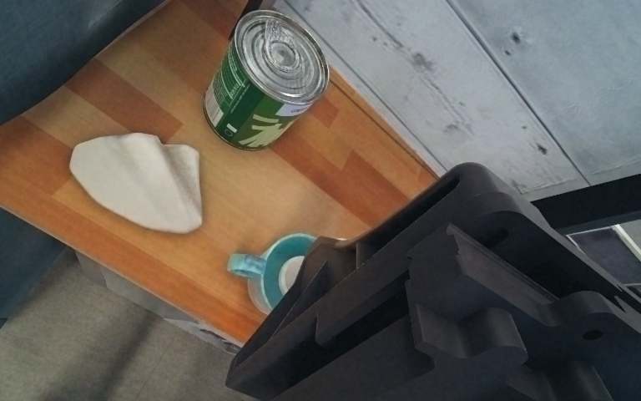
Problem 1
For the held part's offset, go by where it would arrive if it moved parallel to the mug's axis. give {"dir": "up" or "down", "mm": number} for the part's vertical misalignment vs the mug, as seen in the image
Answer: {"dir": "down", "mm": 1.1}
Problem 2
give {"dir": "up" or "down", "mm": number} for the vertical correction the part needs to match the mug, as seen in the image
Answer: {"dir": "up", "mm": 1.1}
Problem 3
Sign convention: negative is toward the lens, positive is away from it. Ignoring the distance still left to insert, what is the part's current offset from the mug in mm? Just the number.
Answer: -5.0
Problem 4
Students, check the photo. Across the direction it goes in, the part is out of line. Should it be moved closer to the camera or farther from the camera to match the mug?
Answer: Farther
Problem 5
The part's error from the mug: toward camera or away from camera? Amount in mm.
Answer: Toward camera, 5.0 mm.
